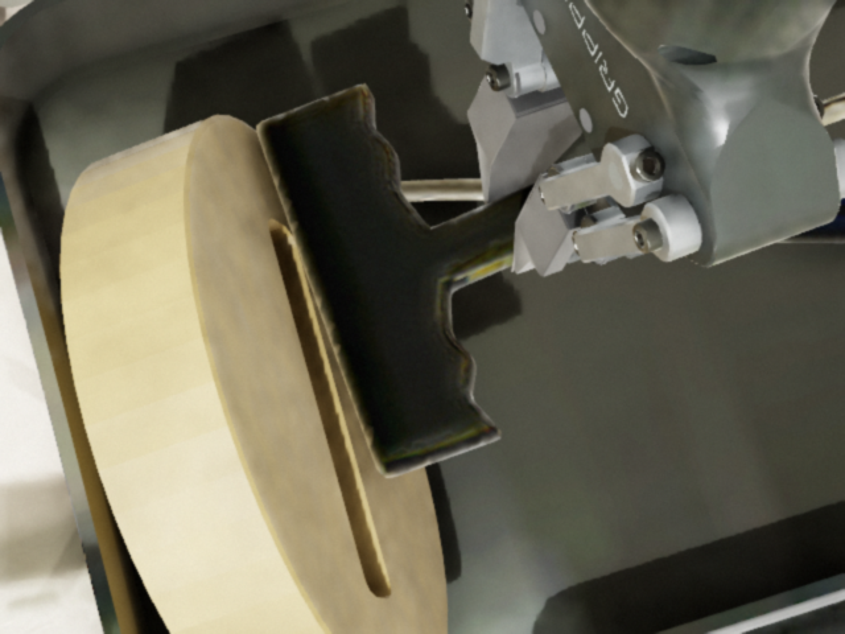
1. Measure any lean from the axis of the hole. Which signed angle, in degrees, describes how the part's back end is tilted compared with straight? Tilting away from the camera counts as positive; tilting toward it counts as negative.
+9°

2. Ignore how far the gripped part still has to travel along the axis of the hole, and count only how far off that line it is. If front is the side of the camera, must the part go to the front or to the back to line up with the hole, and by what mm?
To the front, 5.7 mm.

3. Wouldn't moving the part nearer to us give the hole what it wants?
Yes

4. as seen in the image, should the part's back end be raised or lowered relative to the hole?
it should be lowered.

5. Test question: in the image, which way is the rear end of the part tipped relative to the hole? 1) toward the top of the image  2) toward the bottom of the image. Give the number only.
1

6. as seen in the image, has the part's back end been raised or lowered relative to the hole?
it's been raised.

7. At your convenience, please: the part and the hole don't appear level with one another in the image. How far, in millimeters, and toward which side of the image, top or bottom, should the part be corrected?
Toward the bottom, 22.1 mm
